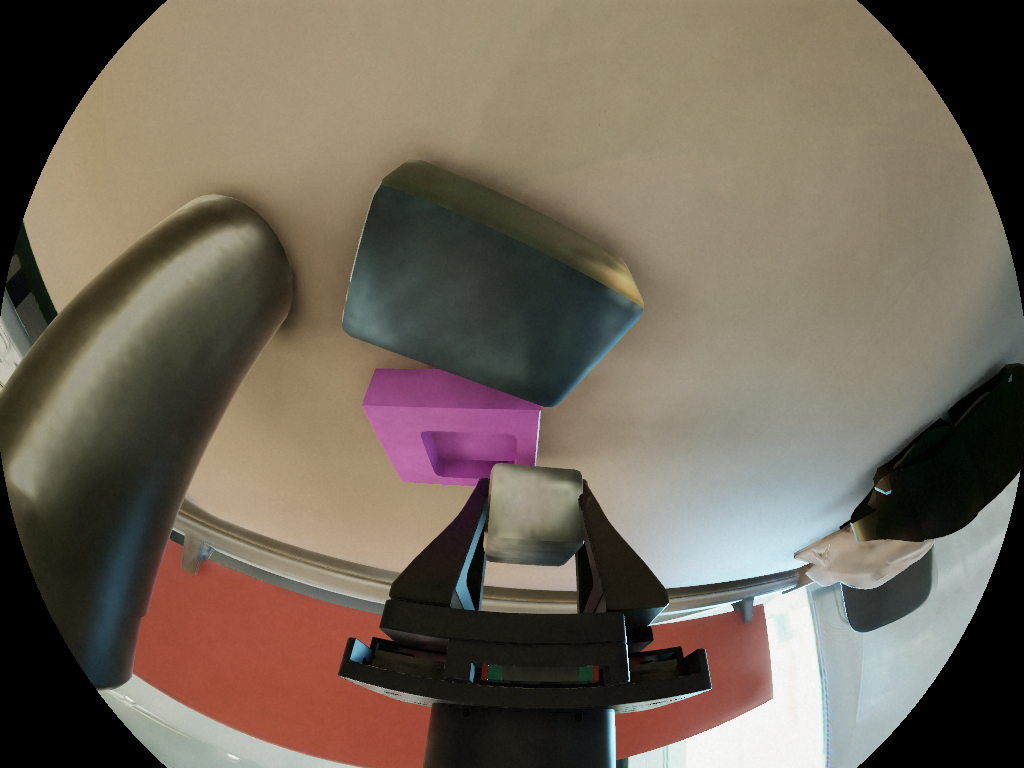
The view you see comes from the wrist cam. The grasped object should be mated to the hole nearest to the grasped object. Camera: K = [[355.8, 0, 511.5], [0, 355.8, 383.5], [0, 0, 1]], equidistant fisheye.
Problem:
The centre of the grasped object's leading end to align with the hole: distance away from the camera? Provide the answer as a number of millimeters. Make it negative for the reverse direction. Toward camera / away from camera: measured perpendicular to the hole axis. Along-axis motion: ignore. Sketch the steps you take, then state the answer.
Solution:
Leading end at [532, 484], hole at [471, 457]
Gap along the axis ≈ 13.9 mm
Pushed straight in, it lands at [532, 459]
Its miss has a component of 2.2 px toward the camera
Scale that way ≈ 1.02 px/mm
Offset = 2.2 / 1.02 = 2.2 mm
Answer: 2.2
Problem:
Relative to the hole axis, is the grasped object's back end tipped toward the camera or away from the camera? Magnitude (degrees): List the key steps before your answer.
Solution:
If it were straight, the grasped object would be seen about 63° from end-on
It's seen about 63° from end-on
Its back end leans 63 - 63 = 0°
Answer: 0 degrees
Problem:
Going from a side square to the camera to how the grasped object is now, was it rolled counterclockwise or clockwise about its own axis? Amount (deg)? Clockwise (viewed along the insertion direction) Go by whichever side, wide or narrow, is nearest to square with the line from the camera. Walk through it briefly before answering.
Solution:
Across its leading end, its midline runs from [491, 480] to [571, 487]
Square to the camera, that would run from [491, 482] to [572, 484]
So it's rolled about 8° clockwise
Answer: Clockwise, 8 degrees
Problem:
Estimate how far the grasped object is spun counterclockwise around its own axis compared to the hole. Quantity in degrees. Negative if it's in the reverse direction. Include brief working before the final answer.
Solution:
Across its leading end, its midline runs from [491, 480] to [571, 487]
Matched to the hole, that would run from [491, 482] to [572, 485]
So it's rolled about 6° clockwise
Answer: -6
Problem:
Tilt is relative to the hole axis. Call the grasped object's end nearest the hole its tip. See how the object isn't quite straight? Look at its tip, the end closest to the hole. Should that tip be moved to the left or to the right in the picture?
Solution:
Left
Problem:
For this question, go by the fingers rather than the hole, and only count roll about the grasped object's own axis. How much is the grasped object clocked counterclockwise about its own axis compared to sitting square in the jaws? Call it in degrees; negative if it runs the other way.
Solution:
-8
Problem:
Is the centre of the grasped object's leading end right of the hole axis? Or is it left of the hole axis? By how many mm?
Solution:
Right, 29.9 mm
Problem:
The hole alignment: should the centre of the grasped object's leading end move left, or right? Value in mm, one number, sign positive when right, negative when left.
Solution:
-29.9
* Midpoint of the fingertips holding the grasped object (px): [533, 486]
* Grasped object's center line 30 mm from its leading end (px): [530, 544]
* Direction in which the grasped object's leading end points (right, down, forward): [0.06, -0.72, 0.69]
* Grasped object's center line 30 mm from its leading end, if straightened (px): [531, 544]
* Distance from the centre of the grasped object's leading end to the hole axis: 30.0 mm
